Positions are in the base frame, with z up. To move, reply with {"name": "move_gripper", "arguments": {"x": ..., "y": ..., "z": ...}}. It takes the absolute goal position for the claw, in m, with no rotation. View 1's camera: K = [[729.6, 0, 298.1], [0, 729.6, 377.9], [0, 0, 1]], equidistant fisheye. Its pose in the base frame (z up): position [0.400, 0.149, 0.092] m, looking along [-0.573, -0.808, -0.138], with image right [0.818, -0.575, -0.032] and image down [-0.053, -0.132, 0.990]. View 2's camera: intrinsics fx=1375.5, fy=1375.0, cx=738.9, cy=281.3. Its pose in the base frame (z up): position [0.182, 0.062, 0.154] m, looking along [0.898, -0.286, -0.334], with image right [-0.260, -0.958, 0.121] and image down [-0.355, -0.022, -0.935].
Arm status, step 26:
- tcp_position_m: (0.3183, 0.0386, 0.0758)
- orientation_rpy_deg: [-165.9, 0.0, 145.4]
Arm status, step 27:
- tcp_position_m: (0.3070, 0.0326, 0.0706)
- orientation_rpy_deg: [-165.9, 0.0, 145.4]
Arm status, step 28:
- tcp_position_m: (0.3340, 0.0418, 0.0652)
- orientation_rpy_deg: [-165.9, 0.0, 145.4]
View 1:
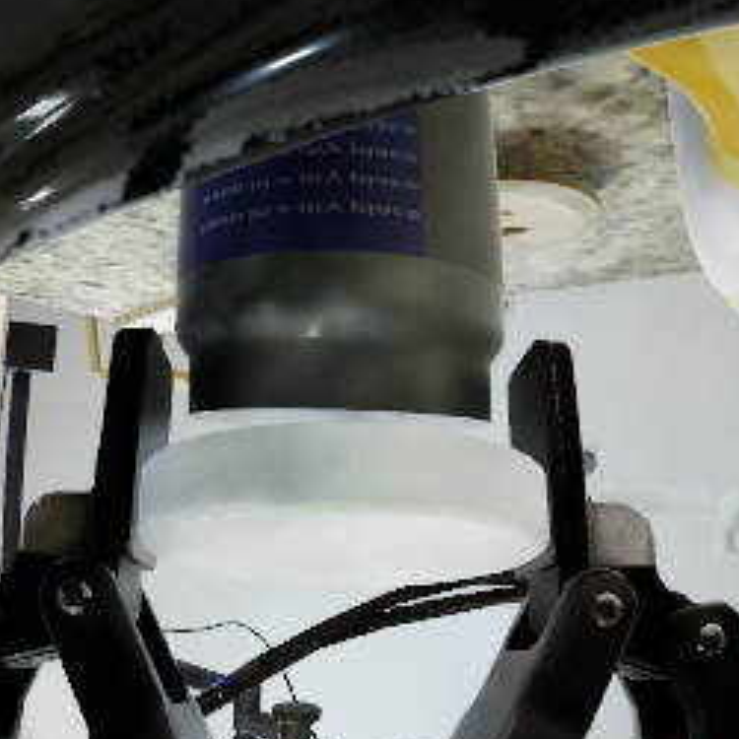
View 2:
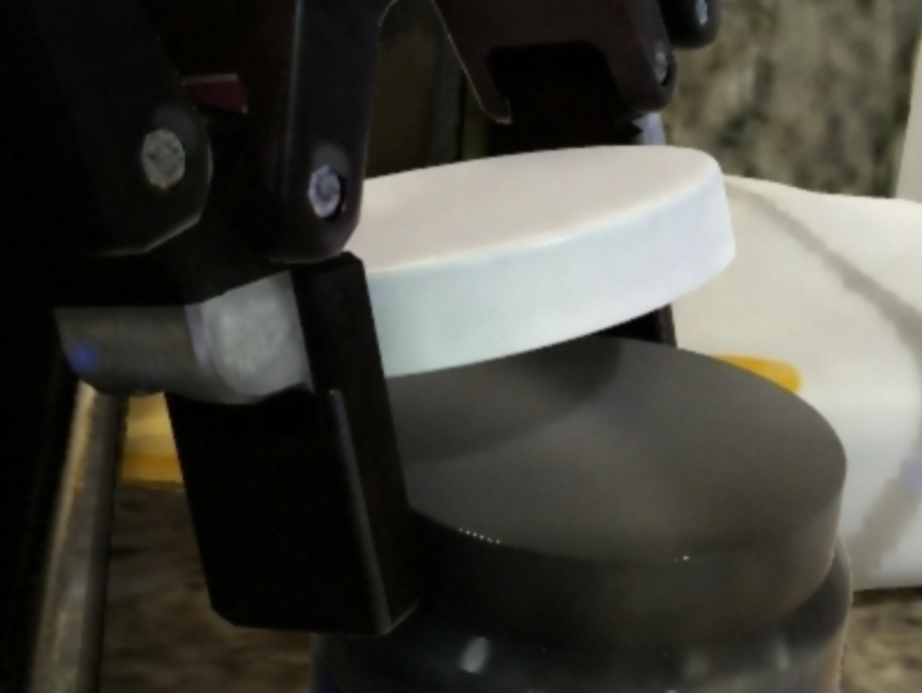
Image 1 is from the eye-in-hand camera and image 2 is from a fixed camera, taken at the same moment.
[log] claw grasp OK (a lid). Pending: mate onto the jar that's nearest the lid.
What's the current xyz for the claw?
(0.3340, 0.0418, 0.0652)
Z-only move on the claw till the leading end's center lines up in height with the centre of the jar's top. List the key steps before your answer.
Now at (0.3340, 0.0418, 0.0652)
Move by (0.0000, 0.0000, -0.0124)
x: 0.3340 + 0.0000 = 0.3340
y: 0.0418 + 0.0000 = 0.0418
z: 0.0652 - 0.0124 = 0.0528
Final answer: {"name": "move_gripper", "arguments": {"x": 0.3340, "y": 0.0418, "z": 0.0528}}
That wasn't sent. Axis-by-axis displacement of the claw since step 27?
(0.0270, 0.0092, -0.0054)
